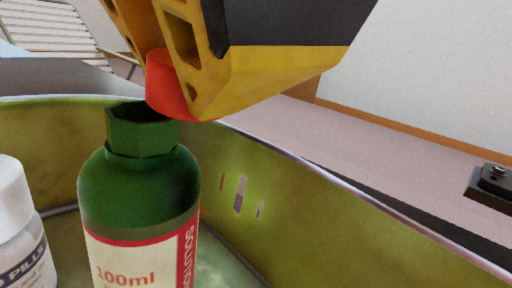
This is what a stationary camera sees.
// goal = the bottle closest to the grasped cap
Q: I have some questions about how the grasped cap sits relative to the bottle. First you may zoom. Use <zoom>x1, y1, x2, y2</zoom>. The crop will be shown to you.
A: <zoom>80, 0, 310, 230</zoom>
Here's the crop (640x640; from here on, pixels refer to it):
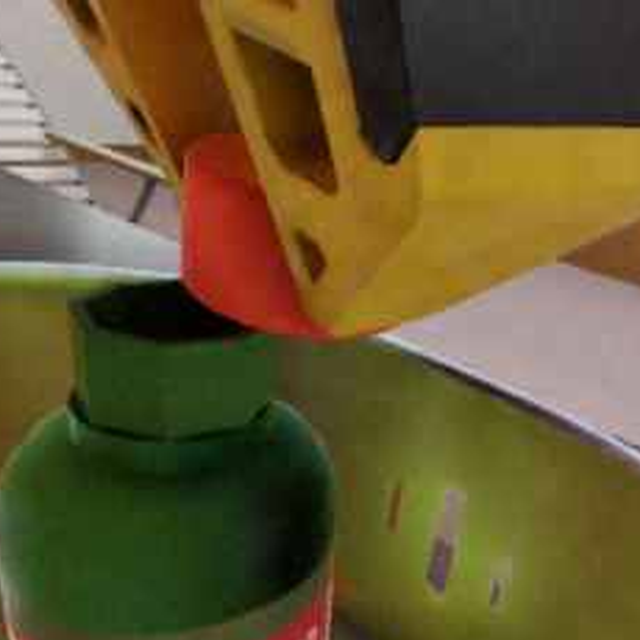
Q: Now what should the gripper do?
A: Swing the grasped cap's tail end 4° left and 6° to the far side, pivoting on its bottom. Shift the grasped cap 14.0 mm left and 2.1 mm to the near side. Then push it straight on.
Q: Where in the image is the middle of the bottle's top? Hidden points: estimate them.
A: (176, 308)
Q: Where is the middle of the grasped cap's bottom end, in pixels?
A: (302, 287)
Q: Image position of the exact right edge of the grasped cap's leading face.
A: (410, 299)
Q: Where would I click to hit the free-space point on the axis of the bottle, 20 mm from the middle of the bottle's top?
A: (169, 123)
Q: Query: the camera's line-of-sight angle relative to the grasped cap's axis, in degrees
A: 66
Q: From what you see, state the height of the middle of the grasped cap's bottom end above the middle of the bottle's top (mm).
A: 2.6
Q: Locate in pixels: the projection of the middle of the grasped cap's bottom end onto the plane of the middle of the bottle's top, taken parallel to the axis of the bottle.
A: (301, 307)
